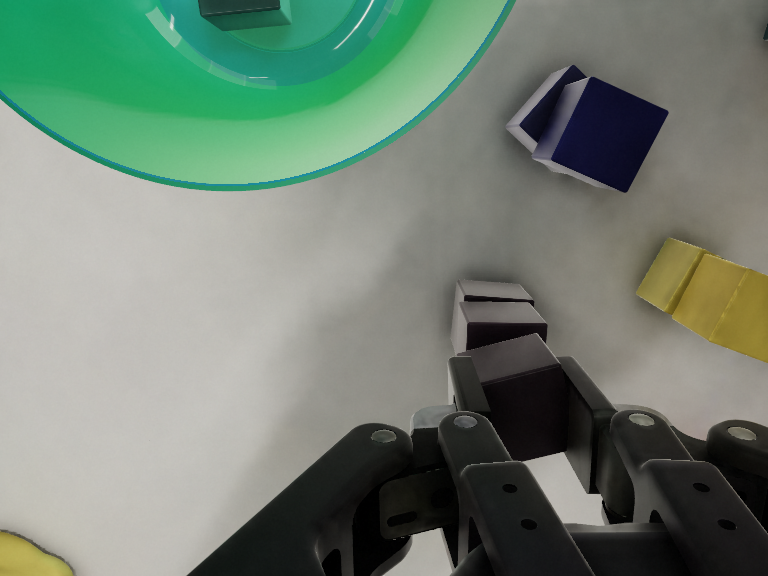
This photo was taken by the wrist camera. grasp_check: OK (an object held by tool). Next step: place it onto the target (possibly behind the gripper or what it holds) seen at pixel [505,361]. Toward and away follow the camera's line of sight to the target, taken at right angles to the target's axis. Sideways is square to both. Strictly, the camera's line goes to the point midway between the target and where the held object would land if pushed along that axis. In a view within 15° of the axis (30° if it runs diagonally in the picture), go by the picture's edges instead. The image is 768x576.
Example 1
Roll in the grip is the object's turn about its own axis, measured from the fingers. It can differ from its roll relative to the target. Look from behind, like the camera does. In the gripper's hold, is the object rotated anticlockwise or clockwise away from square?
It's rotated anticlockwise by 15 degrees.

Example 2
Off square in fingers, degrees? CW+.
-15°

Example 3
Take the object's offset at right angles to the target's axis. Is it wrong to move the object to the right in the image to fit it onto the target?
No

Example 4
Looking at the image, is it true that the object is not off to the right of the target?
Yes

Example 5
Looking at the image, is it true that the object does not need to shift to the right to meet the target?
No

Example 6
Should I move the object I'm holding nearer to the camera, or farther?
I should move it nearer.

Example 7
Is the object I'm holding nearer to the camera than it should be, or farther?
It's farther than it should be.

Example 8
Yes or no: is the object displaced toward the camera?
No

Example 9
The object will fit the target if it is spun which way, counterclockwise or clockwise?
clockwise

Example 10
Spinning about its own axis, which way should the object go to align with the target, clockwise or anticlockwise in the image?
It should go clockwise.

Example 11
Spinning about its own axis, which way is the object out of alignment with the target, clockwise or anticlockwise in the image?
It's out anticlockwise.
